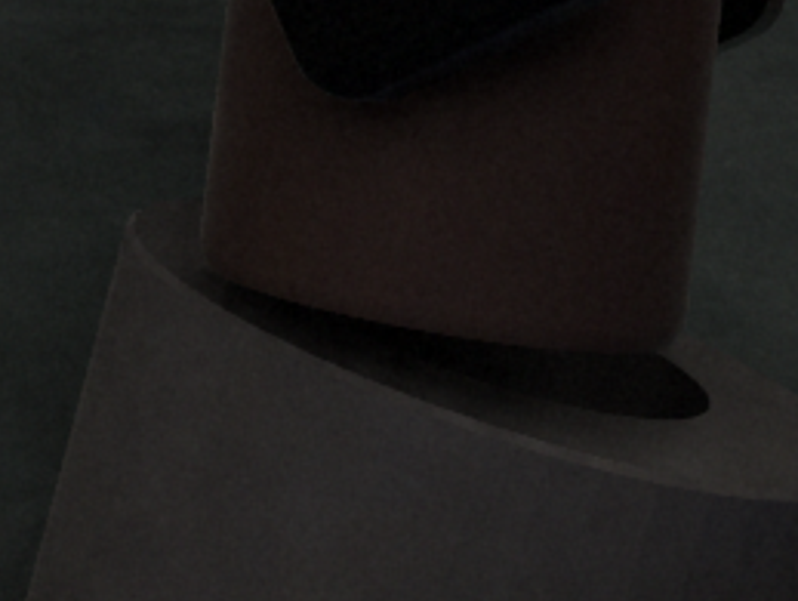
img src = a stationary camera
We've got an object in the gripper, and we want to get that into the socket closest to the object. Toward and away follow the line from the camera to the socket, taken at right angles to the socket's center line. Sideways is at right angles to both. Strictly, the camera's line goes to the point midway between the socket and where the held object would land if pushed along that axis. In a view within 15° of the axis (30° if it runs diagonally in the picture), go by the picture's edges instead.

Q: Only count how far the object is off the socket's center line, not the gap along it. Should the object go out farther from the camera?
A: Yes
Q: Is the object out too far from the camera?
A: No
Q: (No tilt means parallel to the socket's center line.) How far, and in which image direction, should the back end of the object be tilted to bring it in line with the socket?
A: 9.0° to the right
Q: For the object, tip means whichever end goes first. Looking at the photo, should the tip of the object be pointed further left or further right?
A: It should be pointed further left.
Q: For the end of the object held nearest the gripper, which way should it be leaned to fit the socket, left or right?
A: right
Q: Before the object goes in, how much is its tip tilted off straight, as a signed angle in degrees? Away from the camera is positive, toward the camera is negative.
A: -4.5°
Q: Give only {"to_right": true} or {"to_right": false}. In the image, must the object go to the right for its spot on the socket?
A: {"to_right": true}
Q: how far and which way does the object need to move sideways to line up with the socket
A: 3.2 mm right
